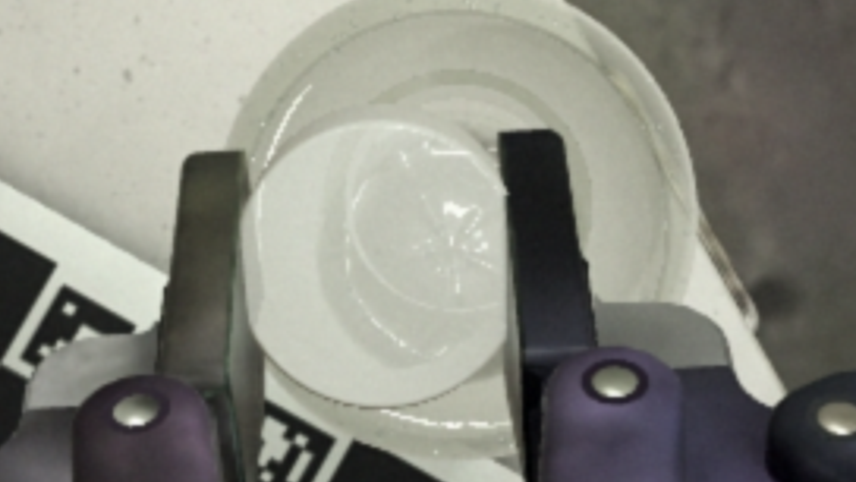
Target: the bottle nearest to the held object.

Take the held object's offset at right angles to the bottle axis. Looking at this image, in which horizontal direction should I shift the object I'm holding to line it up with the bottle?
To the right.

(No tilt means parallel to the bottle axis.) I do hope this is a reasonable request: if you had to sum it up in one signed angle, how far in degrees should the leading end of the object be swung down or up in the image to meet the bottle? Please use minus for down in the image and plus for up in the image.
-11°

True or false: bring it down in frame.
False

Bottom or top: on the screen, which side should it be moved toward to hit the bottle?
top

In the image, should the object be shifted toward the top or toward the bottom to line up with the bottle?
Toward the top
